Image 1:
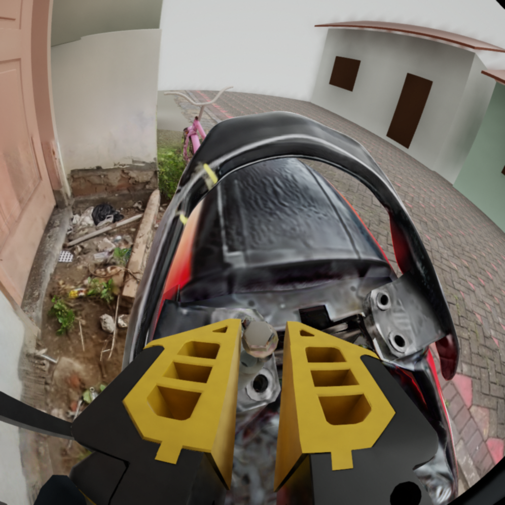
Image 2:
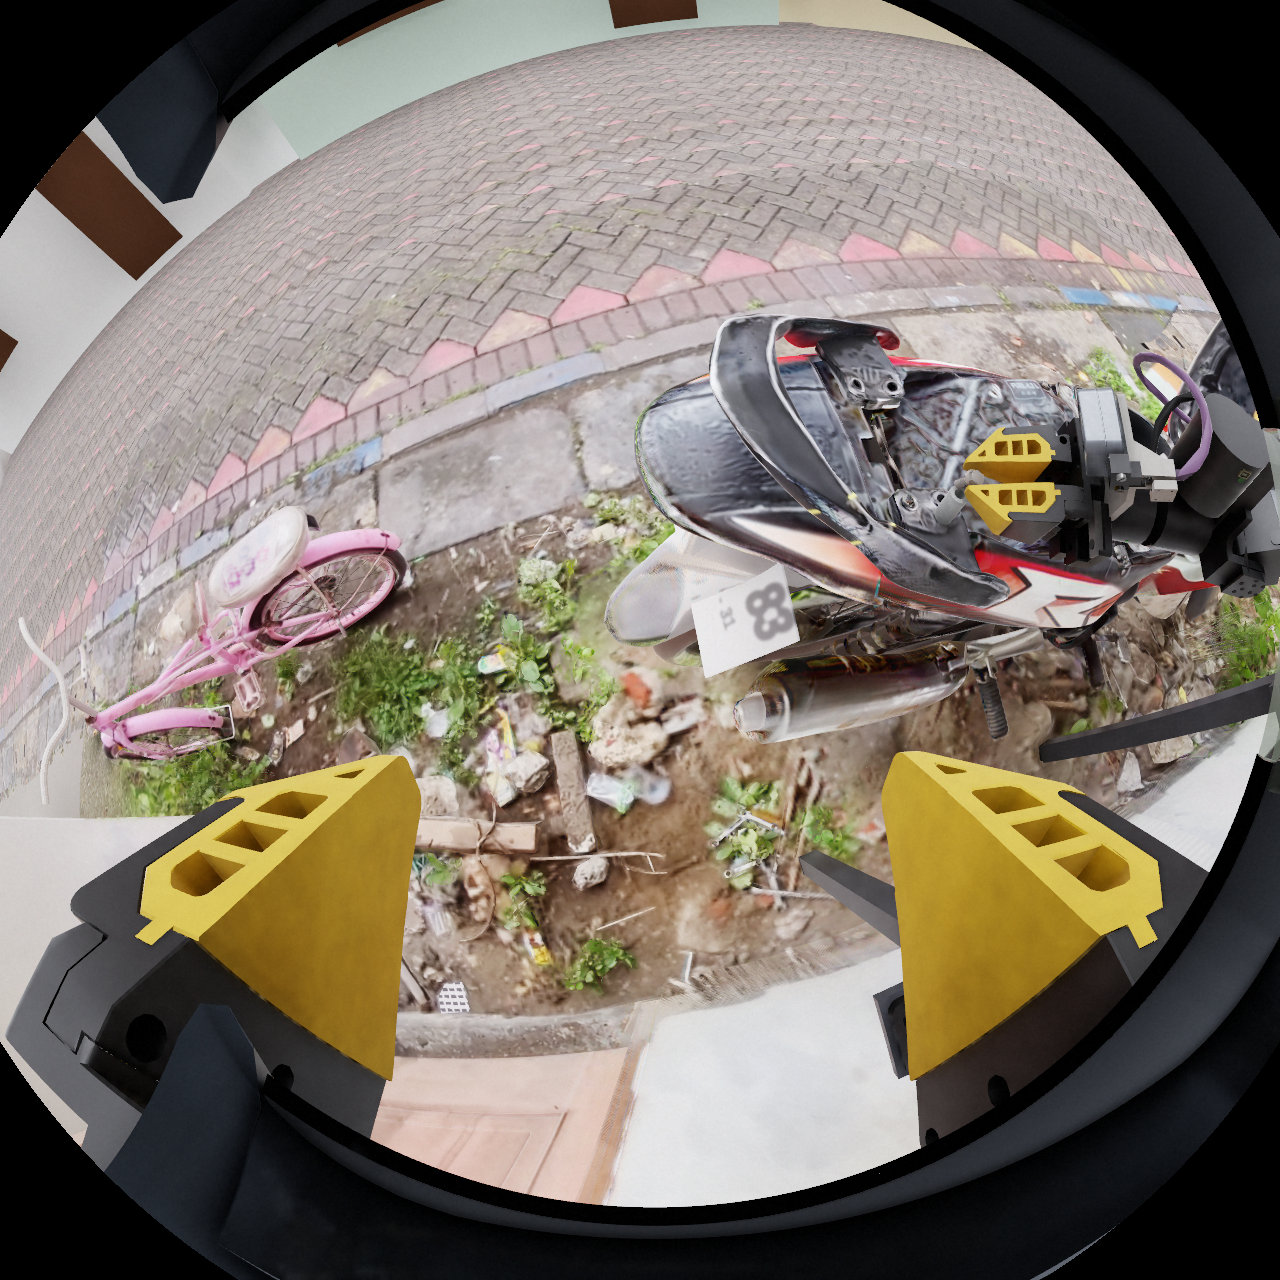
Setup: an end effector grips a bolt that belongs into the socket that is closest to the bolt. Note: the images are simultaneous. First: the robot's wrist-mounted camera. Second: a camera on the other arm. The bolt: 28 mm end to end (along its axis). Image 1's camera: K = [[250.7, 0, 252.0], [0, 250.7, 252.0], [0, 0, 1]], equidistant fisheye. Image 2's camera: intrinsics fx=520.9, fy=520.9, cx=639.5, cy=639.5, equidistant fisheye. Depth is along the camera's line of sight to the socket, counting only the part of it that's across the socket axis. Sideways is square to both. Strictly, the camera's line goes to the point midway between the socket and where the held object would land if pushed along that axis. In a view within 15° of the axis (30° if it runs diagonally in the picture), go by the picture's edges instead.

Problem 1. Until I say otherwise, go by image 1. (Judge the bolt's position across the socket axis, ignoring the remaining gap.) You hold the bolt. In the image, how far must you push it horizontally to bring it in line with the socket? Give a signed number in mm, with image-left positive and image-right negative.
+6.9 mm
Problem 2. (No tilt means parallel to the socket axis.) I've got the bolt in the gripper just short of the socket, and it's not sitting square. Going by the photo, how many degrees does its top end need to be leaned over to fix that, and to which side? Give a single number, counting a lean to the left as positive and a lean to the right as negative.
-21°
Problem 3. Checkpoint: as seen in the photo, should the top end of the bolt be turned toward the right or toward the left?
right
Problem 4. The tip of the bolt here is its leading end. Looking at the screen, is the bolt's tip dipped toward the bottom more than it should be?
No
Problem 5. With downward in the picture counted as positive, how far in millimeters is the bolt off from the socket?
-1.2 mm
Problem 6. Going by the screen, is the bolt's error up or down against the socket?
The error is up on the screen.
